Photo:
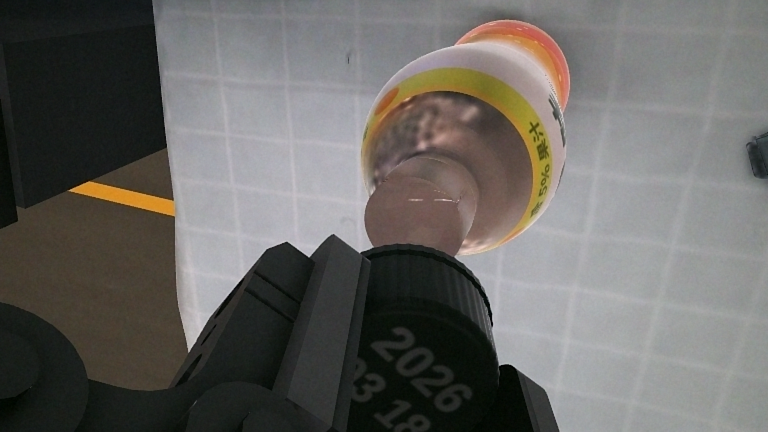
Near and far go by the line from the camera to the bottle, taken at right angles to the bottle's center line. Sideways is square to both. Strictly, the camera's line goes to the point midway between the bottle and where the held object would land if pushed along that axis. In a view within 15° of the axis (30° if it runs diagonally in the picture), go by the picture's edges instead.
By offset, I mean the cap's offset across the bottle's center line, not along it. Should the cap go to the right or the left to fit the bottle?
It should go to the left.
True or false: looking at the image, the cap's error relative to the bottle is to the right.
True
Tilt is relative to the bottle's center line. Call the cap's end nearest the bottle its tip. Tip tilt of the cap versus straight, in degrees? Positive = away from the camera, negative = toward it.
+7°
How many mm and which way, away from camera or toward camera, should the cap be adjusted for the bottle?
4 mm away from the camera.
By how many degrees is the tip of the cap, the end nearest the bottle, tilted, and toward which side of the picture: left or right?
15° to the left
